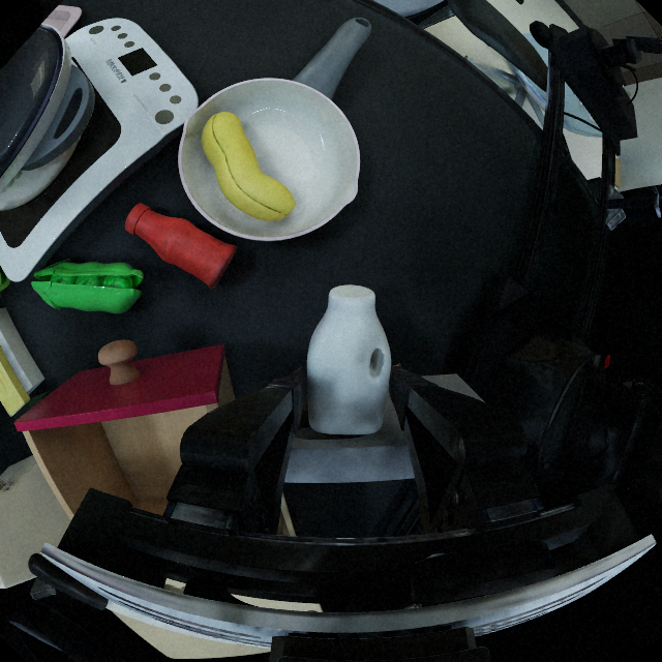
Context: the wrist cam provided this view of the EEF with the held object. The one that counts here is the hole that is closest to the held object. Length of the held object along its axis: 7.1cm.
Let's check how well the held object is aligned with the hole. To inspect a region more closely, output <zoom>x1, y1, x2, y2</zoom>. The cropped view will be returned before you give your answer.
<zoom>200, 210, 480, 490</zoom>
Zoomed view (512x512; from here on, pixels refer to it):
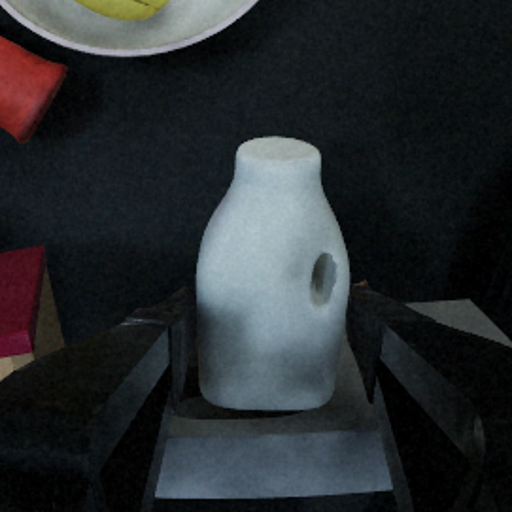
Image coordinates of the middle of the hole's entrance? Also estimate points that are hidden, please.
(237, 389)
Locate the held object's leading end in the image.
(266, 376)
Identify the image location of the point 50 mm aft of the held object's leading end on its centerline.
(274, 228)
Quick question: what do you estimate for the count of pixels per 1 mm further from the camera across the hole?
1.6
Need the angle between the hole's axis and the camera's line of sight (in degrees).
60.9°
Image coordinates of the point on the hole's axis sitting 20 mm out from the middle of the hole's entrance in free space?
(234, 329)
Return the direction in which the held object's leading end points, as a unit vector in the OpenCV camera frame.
[-0.02, 0.89, 0.46]
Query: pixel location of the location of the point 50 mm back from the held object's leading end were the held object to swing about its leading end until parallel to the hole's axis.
(260, 212)
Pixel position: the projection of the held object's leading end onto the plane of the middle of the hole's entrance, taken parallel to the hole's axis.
(266, 390)
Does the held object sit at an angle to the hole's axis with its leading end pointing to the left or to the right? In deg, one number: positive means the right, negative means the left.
-3.5
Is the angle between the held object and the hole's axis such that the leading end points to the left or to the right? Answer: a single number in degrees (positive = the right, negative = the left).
-3.5
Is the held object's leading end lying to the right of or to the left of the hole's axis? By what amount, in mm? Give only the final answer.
right, 8.8 mm
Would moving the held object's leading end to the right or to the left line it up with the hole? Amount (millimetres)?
left, 8.8 mm
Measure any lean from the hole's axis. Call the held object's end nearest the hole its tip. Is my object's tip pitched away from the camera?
Yes.
